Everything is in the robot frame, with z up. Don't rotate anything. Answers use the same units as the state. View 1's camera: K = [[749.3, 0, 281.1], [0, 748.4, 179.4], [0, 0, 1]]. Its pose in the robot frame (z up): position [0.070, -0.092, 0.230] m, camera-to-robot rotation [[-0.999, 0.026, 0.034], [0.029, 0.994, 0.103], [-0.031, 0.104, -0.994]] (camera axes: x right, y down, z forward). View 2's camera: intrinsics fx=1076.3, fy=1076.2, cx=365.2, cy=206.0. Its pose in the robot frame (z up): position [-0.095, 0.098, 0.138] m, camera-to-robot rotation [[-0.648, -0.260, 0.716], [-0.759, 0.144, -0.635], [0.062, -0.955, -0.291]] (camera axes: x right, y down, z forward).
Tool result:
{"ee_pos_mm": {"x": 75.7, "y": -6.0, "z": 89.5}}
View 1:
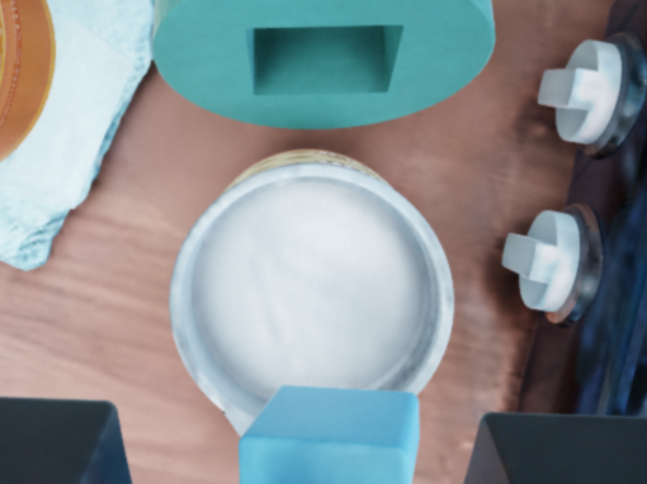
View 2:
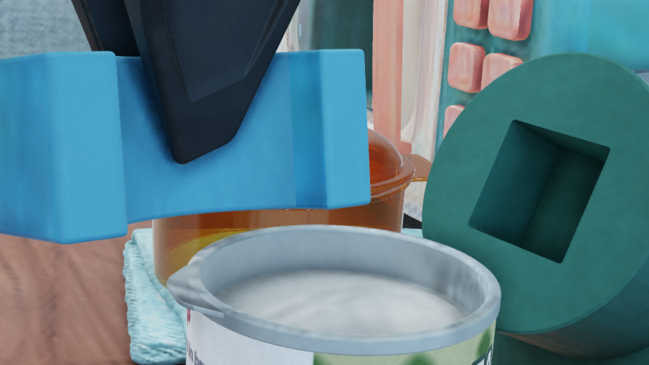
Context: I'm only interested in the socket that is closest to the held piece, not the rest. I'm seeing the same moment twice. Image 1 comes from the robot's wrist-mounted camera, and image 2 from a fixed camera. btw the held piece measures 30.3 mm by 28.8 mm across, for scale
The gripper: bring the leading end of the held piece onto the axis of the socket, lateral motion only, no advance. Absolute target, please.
{"x": 75.9, "y": -10.2, "z": 98.2}
